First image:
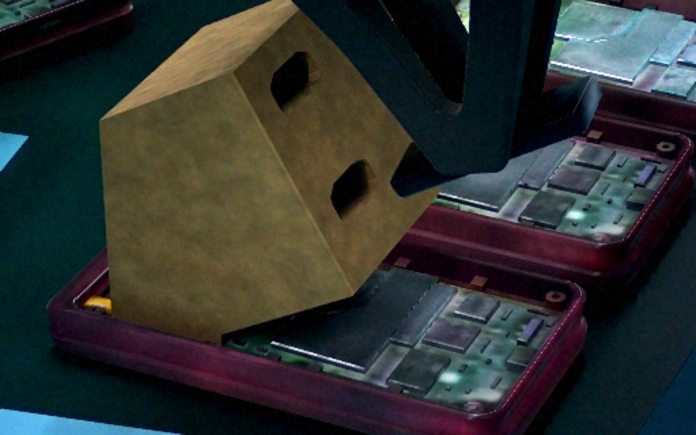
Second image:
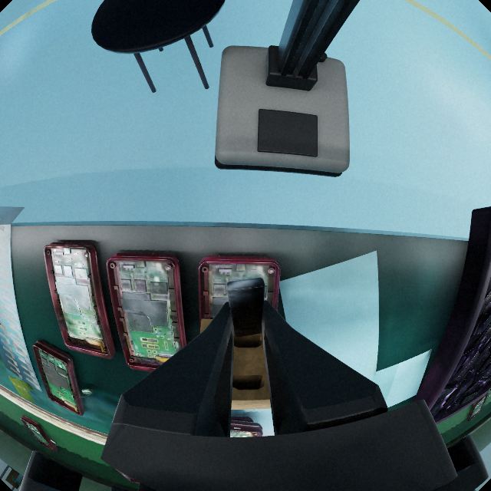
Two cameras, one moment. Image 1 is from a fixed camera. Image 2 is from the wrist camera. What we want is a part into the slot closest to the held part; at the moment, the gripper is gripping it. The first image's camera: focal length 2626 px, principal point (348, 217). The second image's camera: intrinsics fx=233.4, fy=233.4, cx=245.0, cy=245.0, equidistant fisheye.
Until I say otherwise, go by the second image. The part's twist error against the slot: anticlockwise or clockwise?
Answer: The twist error is anticlockwise.
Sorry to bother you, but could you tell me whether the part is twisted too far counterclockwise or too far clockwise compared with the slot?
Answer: Counterclockwise
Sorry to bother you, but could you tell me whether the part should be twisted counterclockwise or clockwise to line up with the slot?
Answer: Clockwise
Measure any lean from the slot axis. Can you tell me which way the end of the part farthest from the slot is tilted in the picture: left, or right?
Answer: Left
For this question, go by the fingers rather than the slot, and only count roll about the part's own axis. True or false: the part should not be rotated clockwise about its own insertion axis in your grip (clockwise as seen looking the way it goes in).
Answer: False
